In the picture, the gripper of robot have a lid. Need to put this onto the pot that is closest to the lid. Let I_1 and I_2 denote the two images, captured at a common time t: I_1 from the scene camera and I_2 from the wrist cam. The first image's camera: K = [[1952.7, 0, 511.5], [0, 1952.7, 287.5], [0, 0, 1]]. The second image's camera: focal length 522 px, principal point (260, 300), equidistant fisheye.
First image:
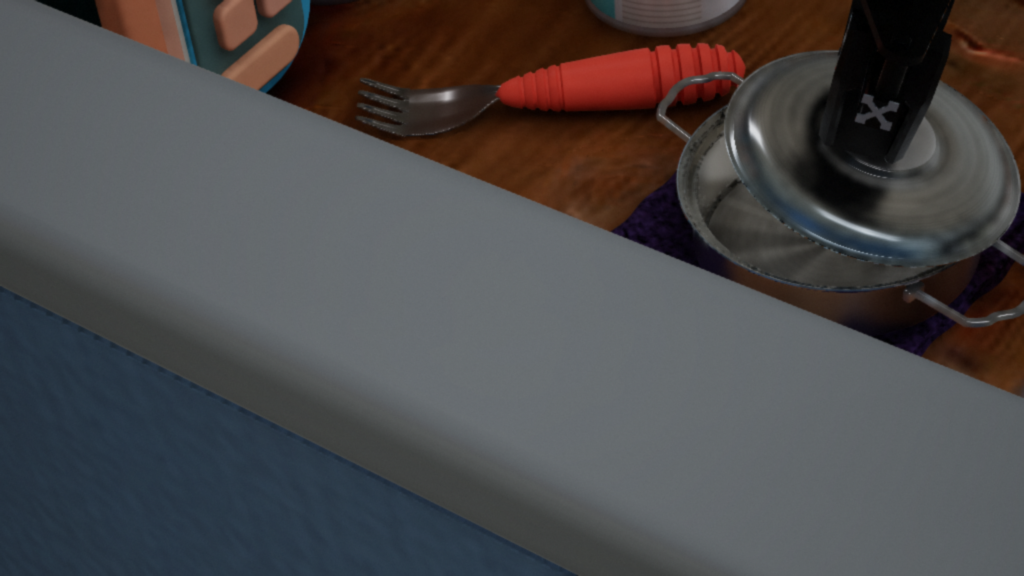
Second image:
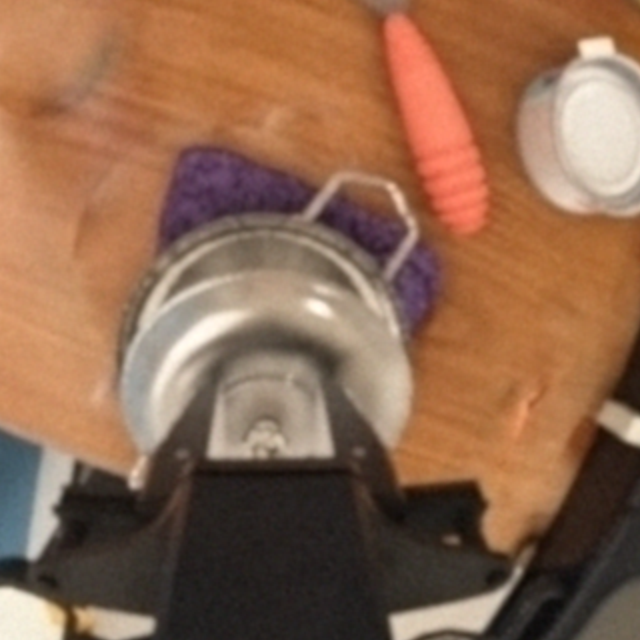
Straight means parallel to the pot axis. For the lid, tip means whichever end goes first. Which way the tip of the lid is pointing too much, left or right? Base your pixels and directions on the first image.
It points too much to the left.
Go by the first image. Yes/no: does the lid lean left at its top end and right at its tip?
no
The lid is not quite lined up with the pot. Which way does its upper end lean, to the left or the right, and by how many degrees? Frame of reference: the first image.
To the right, 14°
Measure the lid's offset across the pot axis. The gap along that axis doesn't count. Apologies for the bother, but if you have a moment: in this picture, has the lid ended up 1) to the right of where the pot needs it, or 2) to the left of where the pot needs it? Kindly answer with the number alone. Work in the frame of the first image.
1
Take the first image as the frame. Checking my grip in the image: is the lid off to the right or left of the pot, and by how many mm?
Right, 10 mm
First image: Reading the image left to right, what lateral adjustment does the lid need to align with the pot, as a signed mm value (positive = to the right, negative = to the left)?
-10 mm
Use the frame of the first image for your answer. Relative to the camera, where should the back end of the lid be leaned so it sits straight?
Away from the camera
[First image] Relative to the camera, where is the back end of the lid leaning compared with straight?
Toward the camera
